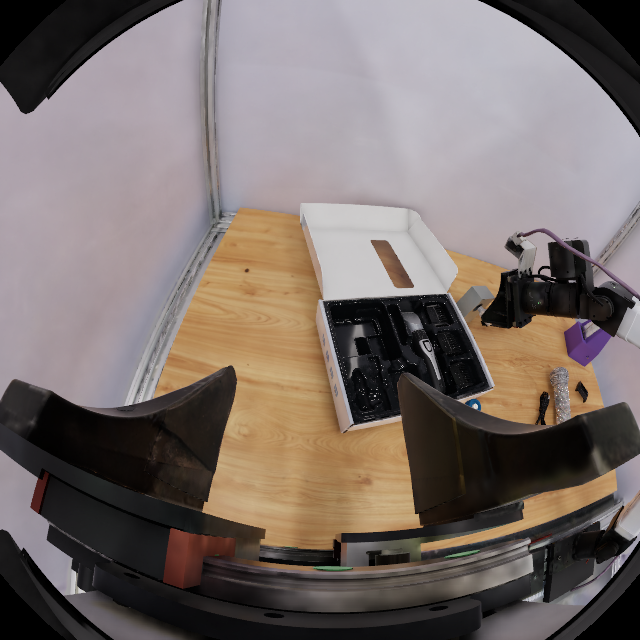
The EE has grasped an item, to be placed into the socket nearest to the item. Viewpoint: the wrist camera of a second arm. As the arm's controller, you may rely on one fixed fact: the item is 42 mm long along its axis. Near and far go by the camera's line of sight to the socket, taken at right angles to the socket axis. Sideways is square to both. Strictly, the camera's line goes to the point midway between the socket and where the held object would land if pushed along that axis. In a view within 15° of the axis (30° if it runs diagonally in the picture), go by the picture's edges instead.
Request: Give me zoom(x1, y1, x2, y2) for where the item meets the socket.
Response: zoom(410, 240, 510, 340)
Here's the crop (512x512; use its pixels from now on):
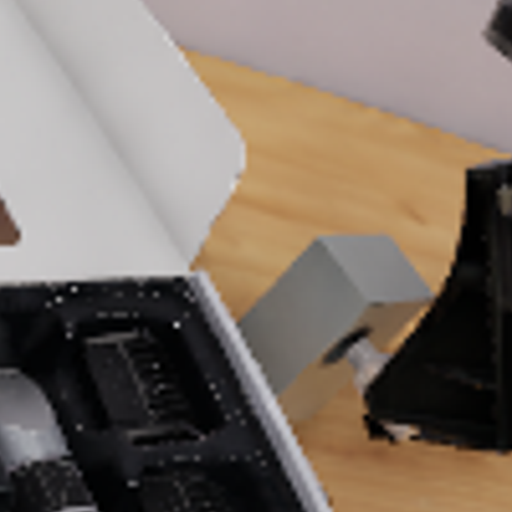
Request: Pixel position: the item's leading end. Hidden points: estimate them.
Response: [355, 347]
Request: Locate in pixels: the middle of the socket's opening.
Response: [346, 346]
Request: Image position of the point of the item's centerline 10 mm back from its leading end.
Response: [370, 366]
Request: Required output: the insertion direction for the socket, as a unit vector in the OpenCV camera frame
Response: [-0.36, -0.79, 0.49]
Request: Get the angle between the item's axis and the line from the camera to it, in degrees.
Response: 77
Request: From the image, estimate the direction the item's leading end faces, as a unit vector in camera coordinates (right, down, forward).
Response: [-0.41, -0.76, 0.50]
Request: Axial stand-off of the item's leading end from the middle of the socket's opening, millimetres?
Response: 3 mm
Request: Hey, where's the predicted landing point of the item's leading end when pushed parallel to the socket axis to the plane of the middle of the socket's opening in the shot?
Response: [351, 342]
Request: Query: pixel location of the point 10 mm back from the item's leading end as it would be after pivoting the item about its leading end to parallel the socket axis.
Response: [368, 366]
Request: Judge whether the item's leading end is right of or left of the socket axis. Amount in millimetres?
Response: 3 mm right
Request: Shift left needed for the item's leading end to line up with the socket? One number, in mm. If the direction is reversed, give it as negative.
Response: +3
